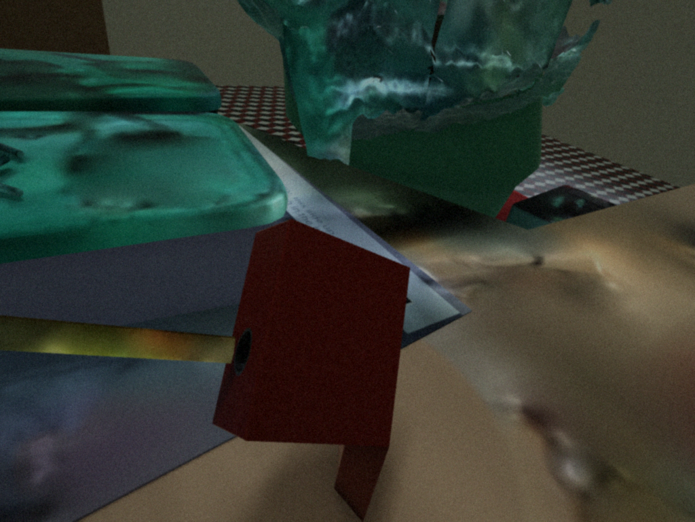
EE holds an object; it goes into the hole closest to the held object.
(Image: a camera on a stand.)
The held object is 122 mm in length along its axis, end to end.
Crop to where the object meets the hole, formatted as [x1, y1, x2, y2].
[110, 250, 280, 420]
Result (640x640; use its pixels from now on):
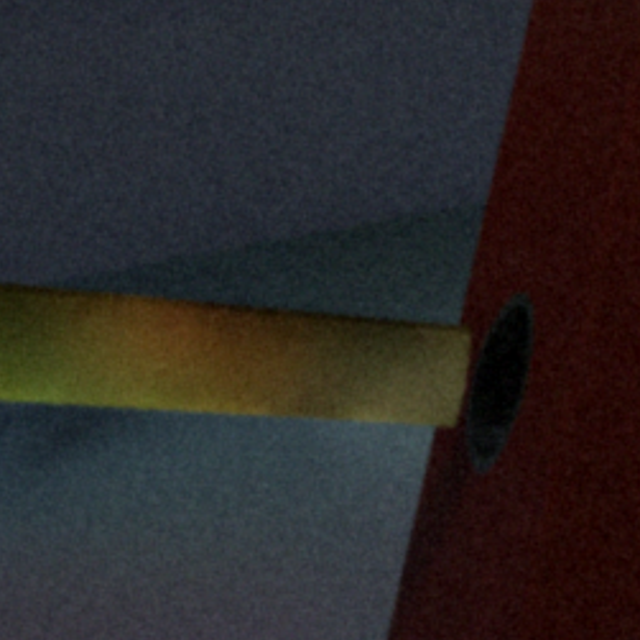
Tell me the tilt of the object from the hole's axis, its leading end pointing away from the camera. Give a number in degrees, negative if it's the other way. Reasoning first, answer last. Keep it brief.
If it were straight, the object would be seen about 66° from end-on
It's seen about 69° from end-on
Its back end leans 69 - 66 = 3° away from the camera, so its leading end points towards the camera
Final answer: -3
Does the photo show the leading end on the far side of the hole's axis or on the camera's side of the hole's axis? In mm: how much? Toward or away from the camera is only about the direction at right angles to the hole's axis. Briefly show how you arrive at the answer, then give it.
Leading end at [465, 376], hole at [498, 381]
Gap along the axis ≈ 2.1 mm
Pushed straight in, it lands at [495, 381]
Its miss has a component of 3.2 px away from the camera
Scale that way ≈ 6.44 px/mm
Offset = 3.2 / 6.44 = 0.5 mm
Final answer: 0.5 mm to the far side
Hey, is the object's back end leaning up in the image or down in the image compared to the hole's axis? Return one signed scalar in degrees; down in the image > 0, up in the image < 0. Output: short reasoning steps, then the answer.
Leading end at [465, 376]
20 mm back along its center line: [138, 349]
If it were straight, that would be at [150, 320]
The difference has a component of 30.3 px down in the image
At about 17.83 px/mm, that's 30.3 / 17.83 = 1.7 mm
Its back end leans asin(1.7 / 20) = 5° that way, so its leading end points up in the image
Final answer: 5
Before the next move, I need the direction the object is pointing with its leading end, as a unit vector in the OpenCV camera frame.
[0.81, 0.20, 0.55]
